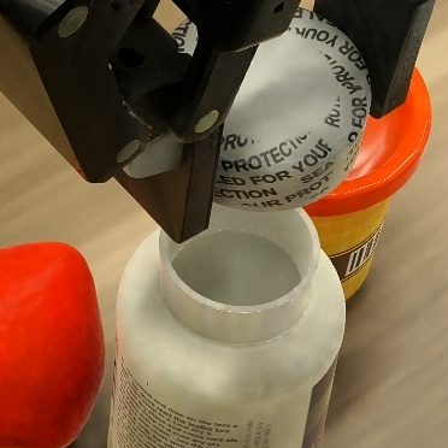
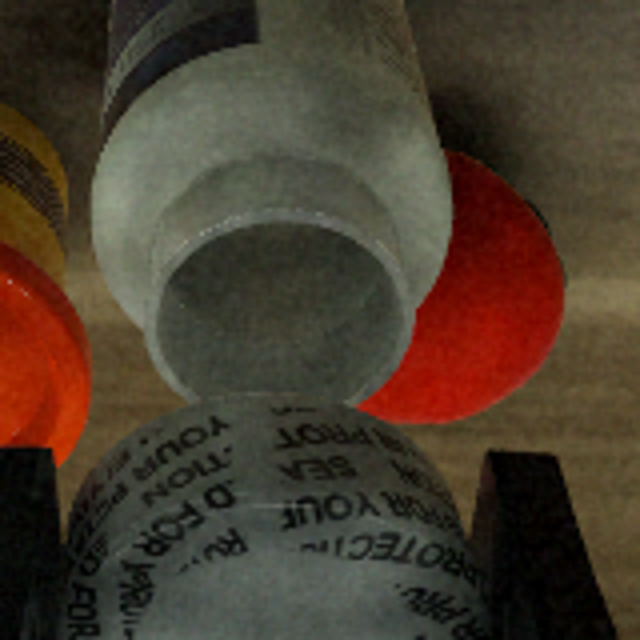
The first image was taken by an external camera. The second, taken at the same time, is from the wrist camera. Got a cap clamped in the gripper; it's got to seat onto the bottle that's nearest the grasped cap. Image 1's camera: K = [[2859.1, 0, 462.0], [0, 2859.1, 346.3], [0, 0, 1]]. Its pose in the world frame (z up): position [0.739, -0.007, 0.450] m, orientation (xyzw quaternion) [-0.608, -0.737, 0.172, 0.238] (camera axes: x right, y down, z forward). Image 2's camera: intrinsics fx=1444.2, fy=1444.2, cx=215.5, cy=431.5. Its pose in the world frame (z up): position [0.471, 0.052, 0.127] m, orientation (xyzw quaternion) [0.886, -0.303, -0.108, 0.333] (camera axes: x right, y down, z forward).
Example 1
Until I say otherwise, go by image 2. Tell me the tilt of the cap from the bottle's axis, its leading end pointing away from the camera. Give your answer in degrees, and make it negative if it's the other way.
1
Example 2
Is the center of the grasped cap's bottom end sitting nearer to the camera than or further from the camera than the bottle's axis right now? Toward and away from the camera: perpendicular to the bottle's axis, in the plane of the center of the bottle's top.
Further
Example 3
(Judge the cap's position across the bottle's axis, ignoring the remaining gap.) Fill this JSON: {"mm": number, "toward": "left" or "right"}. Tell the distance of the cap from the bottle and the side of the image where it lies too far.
{"mm": 3.5, "toward": "left"}
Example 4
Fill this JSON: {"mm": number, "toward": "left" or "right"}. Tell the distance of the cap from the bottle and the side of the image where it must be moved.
{"mm": 3.5, "toward": "right"}
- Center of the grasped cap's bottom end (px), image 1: (258, 132)
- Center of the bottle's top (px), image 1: (240, 245)
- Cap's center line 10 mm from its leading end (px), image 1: (262, 100)
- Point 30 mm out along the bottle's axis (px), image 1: (252, 153)
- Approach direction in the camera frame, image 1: [-0.14, 0.54, 0.83]
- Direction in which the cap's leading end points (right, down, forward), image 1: [-0.14, 0.52, 0.84]
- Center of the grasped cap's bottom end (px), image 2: (258, 530)
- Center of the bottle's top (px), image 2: (279, 326)
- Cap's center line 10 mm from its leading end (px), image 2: (264, 603)
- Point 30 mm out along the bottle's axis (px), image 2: (291, 505)
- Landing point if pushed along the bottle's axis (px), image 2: (249, 342)
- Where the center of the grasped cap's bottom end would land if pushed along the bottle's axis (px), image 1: (245, 229)
